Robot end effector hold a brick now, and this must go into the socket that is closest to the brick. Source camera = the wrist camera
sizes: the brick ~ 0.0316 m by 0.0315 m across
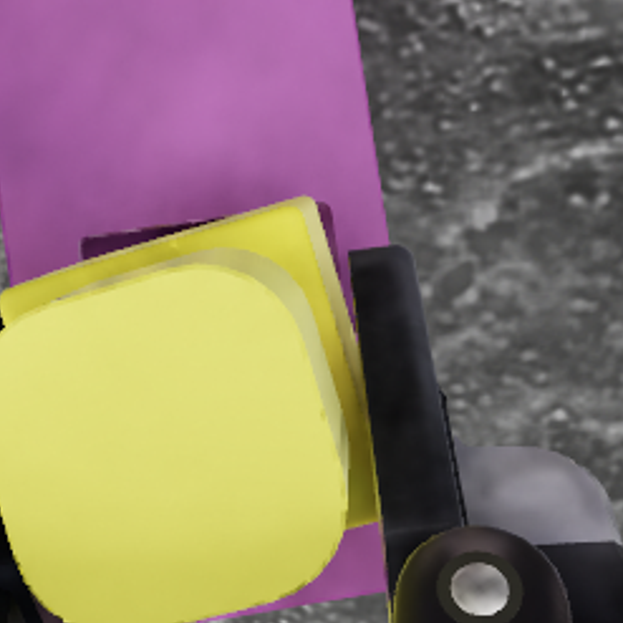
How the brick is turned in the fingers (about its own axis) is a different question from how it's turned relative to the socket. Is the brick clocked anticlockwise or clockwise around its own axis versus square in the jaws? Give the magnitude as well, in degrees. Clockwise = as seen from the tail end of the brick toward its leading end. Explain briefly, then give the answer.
Across its leading end, its midline runs from [193, 228] to [264, 465]
Square in the fingers, that would run from [212, 223] to [244, 469]
So it's rolled about 9° anticlockwise
Final answer: Anticlockwise, 9°
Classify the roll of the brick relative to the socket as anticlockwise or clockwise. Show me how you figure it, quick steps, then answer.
Across its leading end, its midline runs from [193, 228] to [264, 465]
Matched to the socket, that would run from [210, 224] to [246, 468]
So it's rolled about 8° anticlockwise
Final answer: Anticlockwise
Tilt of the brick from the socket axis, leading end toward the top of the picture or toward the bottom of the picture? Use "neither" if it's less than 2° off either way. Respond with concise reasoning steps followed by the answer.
Leading end at [228, 346]
50 mm back along its center line: [170, 431]
If it were straight, that would be at [286, 391]
The difference has a component of 41.1 px toward the bottom of the picture
At about 11.56 px/mm, that's 41.1 / 11.56 = 3.6 mm
Its tail end leans asin(3.6 / 50) = 4° that way, so its leading end points toward the top of the picture
Final answer: Up
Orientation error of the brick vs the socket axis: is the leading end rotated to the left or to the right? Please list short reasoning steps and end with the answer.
Leading end at [228, 346]
50 mm back along its center line: [170, 431]
If it were straight, that would be at [286, 391]
The difference has a component of 114.5 px to the left
At about 11.46 px/mm, that's 114.5 / 11.46 = 10.0 mm
Its tail end leans asin(10.0 / 50) = 12° that way, so its leading end points to the right
Final answer: Right
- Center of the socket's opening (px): [222, 346]
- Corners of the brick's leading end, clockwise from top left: [77, 262], [312, 192], [384, 433], [147, 496]
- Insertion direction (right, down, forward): [-0.06, 0.03, 1.00]
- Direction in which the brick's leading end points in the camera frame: [0.14, -0.04, 0.99]
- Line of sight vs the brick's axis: 10°
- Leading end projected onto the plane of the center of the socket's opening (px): [222, 342]
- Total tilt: 12°
